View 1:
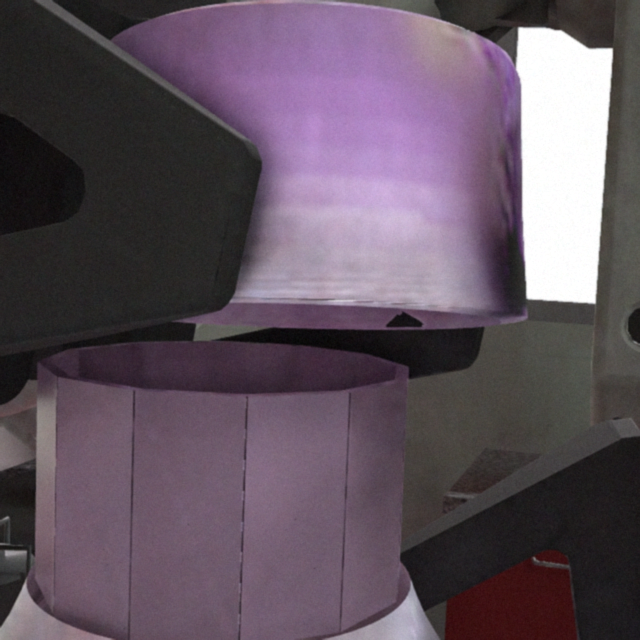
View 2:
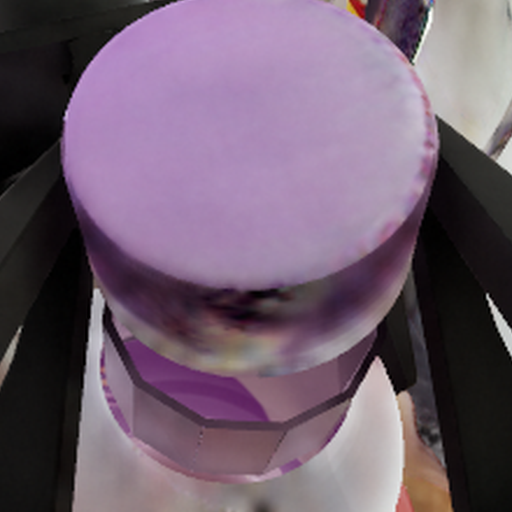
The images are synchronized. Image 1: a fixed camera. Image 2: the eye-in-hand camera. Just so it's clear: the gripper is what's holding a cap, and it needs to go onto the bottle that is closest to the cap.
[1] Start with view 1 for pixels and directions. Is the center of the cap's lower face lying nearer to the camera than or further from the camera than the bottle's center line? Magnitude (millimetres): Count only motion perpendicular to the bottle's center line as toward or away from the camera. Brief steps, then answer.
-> View 1: leading end at (301, 318), bottle at (227, 363)
View 2: leading end at (250, 224), bottle at (248, 301)
Let g be the gap along the axis, d the offset away from view 1's camera, and s the offset to the right in view 1
s ≈ 8.1 mm
In view 1 it looks 5.2 mm out along the axis: 0.99 g + 0.14 d = 5.2
In view 2 it looks 11.4 mm out along the axis: 0.48 g - 0.67 d + 0.56 s = 11.4
Solving: g = 6.1 mm, d = -5.9 mm
=> 5.9 mm nearer
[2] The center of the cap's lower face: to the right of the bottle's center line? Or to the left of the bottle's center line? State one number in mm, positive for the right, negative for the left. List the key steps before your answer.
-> Leading end at (301, 318), bottle at (227, 363)
Gap along the axis ≈ 6.1 mm
Pushed straight on, it lands at (299, 373)
Its miss has a component of 72.0 px to the right
Scale that way ≈ 8.87 px/mm
Offset = 72.0 / 8.87 = 8.1 mm
=> 8.1
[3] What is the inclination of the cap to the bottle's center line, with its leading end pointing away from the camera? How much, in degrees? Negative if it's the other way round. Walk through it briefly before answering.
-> If it were straight, the cap would be seen about 84° from end-on
It's seen about 93° from end-on
Its upper end leans 93 - 84 = 9° further from the camera, so its leading end points nearer to the camera
=> -9
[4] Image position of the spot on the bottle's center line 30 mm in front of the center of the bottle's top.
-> (236, 99)
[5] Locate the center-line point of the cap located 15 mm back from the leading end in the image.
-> (305, 183)
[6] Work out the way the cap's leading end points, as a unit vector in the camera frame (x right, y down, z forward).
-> [-0.03, 1.00, -0.06]
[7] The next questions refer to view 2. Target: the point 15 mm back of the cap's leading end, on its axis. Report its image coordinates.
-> (249, 172)
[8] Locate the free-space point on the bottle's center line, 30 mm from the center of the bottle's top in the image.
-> (278, 182)
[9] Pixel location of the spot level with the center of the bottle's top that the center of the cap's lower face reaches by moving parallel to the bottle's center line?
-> (245, 245)
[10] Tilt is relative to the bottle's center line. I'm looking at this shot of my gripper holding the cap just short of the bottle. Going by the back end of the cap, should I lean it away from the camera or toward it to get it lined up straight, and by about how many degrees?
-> Away from the camera, 7°
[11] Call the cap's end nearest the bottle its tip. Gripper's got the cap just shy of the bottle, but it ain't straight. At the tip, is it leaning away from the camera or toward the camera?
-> Away
